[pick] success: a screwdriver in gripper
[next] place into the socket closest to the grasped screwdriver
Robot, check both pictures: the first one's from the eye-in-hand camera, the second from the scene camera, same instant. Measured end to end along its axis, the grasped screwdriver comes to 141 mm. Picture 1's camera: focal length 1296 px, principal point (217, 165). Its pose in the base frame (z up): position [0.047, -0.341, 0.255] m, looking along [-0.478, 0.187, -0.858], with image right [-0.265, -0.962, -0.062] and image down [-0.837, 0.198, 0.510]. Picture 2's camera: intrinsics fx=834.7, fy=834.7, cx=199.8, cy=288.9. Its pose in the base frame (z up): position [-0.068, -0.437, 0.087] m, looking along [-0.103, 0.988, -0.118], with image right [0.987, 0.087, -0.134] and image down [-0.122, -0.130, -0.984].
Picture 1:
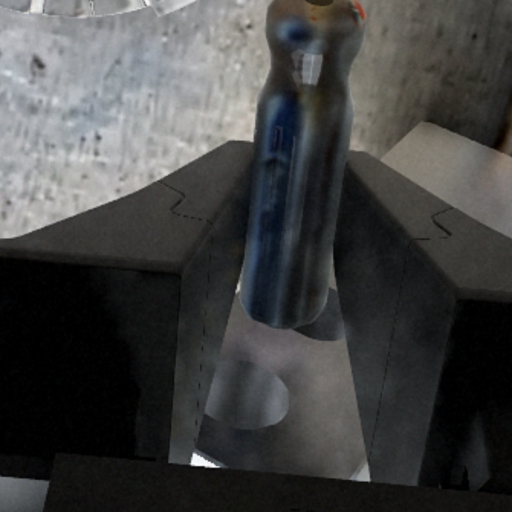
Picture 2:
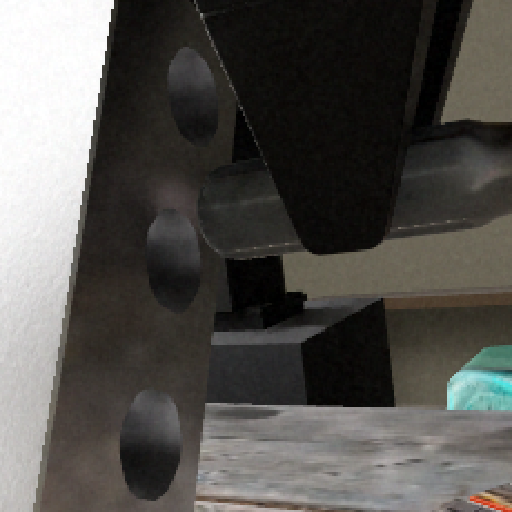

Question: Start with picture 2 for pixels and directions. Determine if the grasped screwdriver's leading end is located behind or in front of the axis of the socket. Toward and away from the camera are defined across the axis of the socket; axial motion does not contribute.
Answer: behind
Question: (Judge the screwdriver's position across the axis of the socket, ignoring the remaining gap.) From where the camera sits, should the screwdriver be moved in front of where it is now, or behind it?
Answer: in front
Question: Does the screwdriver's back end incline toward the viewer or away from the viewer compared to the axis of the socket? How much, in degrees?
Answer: away, 6 degrees
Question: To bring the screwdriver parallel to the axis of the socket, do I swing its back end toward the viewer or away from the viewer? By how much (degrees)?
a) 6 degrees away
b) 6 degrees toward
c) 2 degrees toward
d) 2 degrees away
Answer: b
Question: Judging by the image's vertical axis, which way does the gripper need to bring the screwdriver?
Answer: Down
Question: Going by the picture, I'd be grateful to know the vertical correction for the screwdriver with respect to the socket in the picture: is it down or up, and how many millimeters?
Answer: Down, 6.5 mm
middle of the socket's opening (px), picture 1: (318, 311)
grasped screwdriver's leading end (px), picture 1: (279, 312)
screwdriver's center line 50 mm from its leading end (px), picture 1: (315, 41)
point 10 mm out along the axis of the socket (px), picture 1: (331, 264)
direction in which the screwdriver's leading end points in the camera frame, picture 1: [-0.08, 0.85, 0.52]
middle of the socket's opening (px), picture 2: (174, 260)
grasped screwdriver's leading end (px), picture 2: (208, 214)
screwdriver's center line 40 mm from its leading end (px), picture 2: (474, 180)
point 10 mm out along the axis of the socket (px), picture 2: (232, 255)
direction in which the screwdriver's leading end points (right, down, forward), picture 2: [-0.90, 0.08, 0.43]
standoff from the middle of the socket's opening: 2.7 mm
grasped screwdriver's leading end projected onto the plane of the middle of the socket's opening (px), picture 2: (193, 216)
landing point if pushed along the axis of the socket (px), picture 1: (276, 325)
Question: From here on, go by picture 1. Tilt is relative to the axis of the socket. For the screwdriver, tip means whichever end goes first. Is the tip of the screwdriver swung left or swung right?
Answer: It's swung right.
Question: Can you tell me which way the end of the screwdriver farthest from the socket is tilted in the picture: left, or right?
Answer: Left
